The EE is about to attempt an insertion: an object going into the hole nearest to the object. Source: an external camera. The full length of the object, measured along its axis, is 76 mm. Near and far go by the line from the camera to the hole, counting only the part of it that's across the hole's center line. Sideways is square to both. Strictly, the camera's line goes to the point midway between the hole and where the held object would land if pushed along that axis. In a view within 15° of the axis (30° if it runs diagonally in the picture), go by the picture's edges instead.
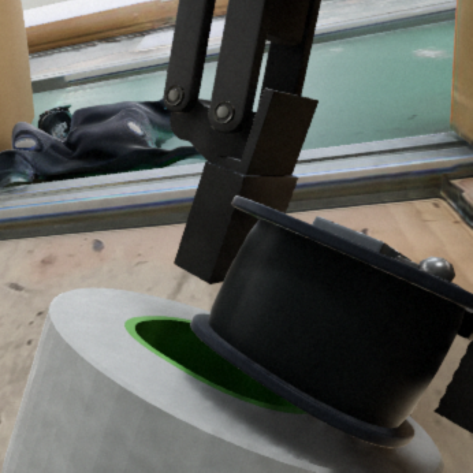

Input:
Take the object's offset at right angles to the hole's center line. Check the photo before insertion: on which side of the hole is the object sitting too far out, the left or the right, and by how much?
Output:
The right, 10.6 mm
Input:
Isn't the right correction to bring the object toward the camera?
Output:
No
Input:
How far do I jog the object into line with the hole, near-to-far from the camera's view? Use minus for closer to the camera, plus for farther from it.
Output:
+16.3 mm
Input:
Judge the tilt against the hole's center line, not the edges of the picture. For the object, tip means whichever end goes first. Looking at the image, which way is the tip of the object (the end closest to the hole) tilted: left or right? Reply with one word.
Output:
left
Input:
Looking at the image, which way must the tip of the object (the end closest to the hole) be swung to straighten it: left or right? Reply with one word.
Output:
right
